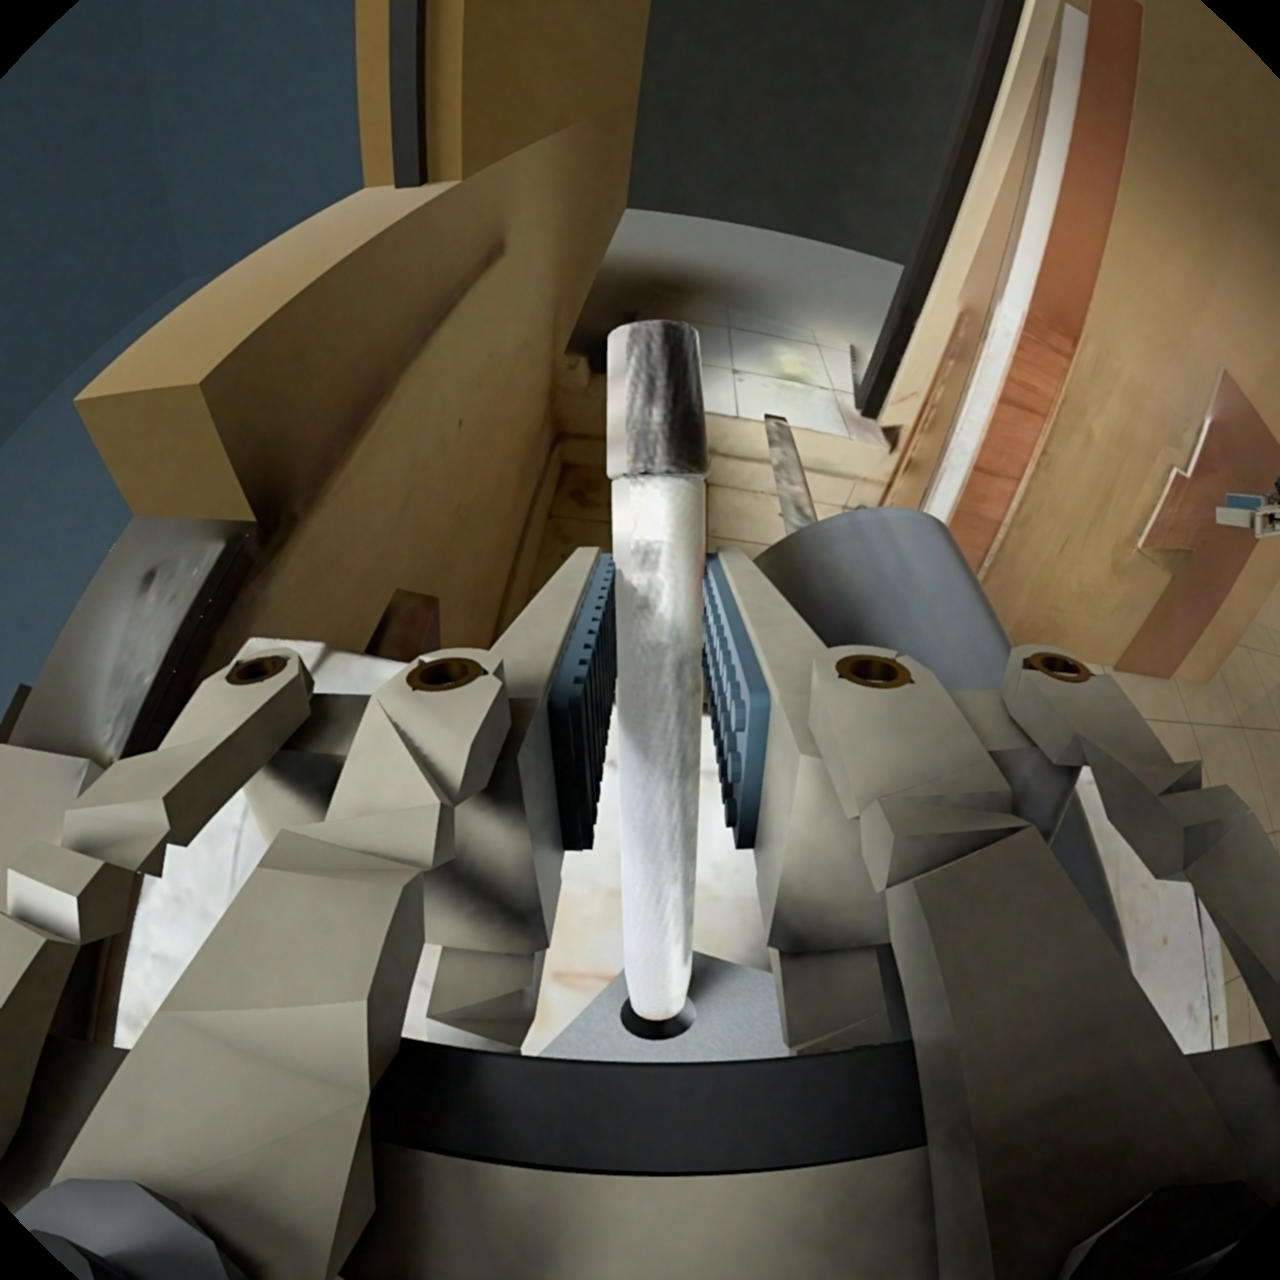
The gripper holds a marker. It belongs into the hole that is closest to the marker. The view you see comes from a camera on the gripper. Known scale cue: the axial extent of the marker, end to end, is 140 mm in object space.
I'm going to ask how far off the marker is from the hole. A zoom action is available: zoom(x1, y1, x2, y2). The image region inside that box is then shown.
zoom(510, 800, 790, 1080)
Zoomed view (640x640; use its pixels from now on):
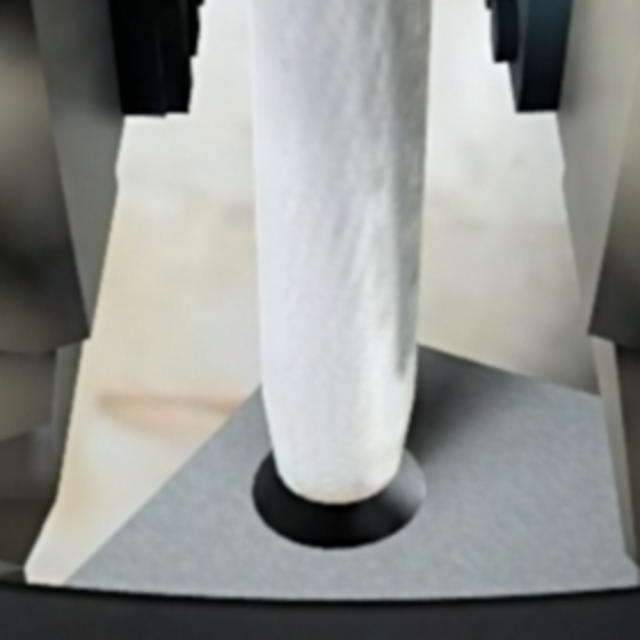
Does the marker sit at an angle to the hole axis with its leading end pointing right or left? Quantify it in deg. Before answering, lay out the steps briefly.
Leading end at (336, 463)
50 mm back along its center line: (336, 65)
If it were straight, that would be at (326, 62)
The difference has a component of 9.7 px right
At about 11.82 px/mm, that's 9.7 / 11.82 = 0.8 mm
Its back end leans asin(0.8 / 50) = 1° that way, so its leading end points left
Answer: 1° left
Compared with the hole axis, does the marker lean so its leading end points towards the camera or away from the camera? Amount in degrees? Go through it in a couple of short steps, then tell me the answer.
Leading end at (336, 463)
50 mm back along its center line: (336, 65)
If it were straight, that would be at (326, 62)
The difference has a component of 2.8 px towards the camera
At about 5.82 px/mm, that's 2.8 / 5.82 = 0.5 mm
Its back end leans asin(0.5 / 50) = 1° that way, so its leading end points away from the camera
Answer: 1° away
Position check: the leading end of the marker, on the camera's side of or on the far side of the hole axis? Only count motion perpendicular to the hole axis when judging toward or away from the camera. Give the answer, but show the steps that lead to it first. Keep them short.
Leading end at (336, 463), hole at (336, 484)
Gap along the axis ≈ 1.4 mm
Pushed straight in, it lands at (336, 471)
Its miss has a component of 13.0 px away from the camera
Scale that way ≈ 6.73 px/mm
Offset = 13.0 / 6.73 = 1.9 mm
Answer: far side
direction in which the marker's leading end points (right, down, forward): [0.01, 0.98, 0.21]
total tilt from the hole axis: 1°
